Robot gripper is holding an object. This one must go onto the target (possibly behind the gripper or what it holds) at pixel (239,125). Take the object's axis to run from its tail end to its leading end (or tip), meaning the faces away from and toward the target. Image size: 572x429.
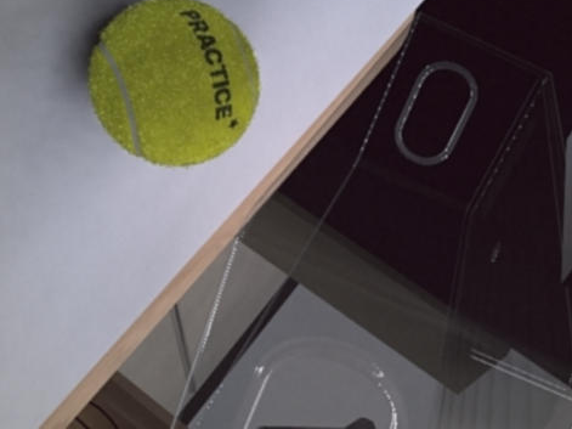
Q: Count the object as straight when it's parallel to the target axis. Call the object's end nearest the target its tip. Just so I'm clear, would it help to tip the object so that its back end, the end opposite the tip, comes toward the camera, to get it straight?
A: Yes

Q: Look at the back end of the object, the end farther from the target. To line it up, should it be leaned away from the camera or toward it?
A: Toward it

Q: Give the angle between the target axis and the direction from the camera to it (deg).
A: 68 degrees

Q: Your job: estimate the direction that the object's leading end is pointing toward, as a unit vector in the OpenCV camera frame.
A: [-0.90, -0.42, 0.10]

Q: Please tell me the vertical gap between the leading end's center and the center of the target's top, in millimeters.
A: 37.9 mm

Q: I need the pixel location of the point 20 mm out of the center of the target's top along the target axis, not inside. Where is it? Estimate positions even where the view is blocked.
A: (280, 153)

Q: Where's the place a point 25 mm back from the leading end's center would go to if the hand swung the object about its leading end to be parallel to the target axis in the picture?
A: (381, 212)

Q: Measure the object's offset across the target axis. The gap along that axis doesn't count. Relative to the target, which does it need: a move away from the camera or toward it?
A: toward

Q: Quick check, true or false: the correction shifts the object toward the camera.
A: True

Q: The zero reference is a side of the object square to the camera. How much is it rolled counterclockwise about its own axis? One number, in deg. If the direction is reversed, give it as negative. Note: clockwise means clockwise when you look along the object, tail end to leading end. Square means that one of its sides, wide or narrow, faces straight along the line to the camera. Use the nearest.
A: 27

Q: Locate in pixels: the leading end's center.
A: (327, 177)

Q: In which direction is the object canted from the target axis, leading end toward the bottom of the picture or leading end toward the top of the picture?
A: down

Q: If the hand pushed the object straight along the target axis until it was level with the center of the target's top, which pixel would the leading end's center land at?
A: (251, 127)
